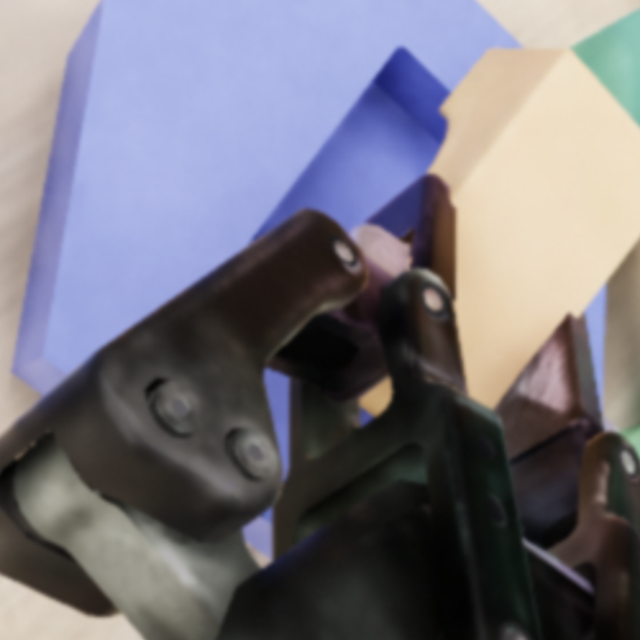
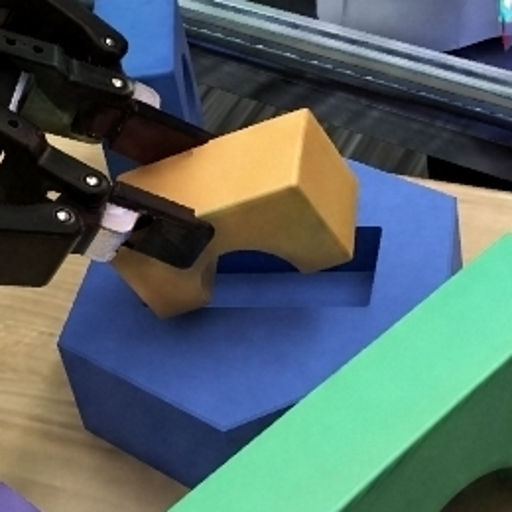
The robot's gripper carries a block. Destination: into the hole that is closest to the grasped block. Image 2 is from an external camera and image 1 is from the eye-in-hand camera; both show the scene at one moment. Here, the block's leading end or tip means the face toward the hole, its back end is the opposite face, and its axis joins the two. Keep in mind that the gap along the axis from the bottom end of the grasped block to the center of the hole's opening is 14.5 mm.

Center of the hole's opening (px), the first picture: (377, 225)
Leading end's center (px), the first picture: (440, 230)
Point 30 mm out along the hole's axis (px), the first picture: (439, 198)
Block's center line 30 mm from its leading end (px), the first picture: (496, 254)
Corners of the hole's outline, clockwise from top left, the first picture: (400, 43), (523, 159), (351, 427), (197, 305)
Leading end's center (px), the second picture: (260, 251)
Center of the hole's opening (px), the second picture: (264, 266)
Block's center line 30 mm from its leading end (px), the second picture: (217, 196)
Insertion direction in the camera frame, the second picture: [0.12, 0.82, 0.56]
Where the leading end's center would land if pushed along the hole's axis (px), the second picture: (267, 282)
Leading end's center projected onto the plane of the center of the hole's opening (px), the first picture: (410, 241)
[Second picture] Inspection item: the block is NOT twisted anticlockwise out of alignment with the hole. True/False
False
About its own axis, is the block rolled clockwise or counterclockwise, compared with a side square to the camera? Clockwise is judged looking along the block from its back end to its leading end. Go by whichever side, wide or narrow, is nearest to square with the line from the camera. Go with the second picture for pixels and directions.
Clockwise
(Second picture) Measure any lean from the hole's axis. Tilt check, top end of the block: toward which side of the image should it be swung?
Right
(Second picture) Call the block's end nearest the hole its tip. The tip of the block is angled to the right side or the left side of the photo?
It is angled to the right side.
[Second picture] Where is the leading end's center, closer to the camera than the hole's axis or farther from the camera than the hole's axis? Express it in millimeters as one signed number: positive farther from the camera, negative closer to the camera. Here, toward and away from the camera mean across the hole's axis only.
-9.3
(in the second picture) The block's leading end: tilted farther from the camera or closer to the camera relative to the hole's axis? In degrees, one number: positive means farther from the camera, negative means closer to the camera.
1
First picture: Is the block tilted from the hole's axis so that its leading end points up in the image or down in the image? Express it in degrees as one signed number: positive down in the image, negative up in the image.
-16
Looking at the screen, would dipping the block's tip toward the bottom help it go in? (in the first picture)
Yes
